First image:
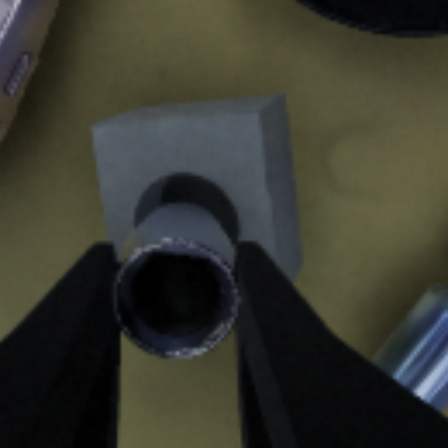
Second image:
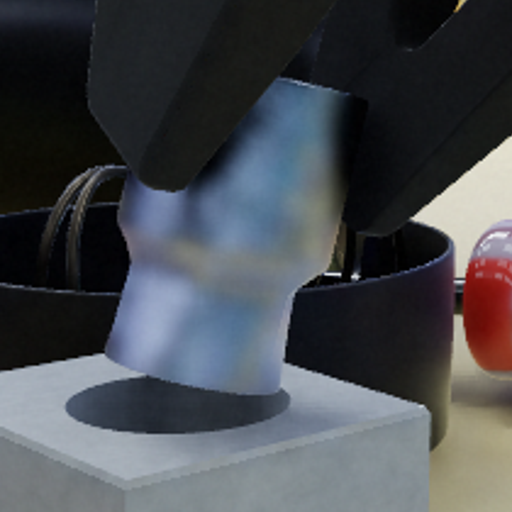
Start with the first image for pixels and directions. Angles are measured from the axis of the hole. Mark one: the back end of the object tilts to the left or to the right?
right
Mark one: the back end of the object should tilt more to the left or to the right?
left
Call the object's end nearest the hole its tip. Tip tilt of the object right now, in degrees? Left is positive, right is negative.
+15°
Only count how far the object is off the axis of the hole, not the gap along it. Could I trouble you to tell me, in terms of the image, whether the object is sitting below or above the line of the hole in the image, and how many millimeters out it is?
Below, 2.2 mm
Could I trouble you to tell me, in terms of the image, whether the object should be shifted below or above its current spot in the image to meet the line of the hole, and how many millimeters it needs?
Above, 2.2 mm
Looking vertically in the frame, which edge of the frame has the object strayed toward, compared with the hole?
The bottom edge
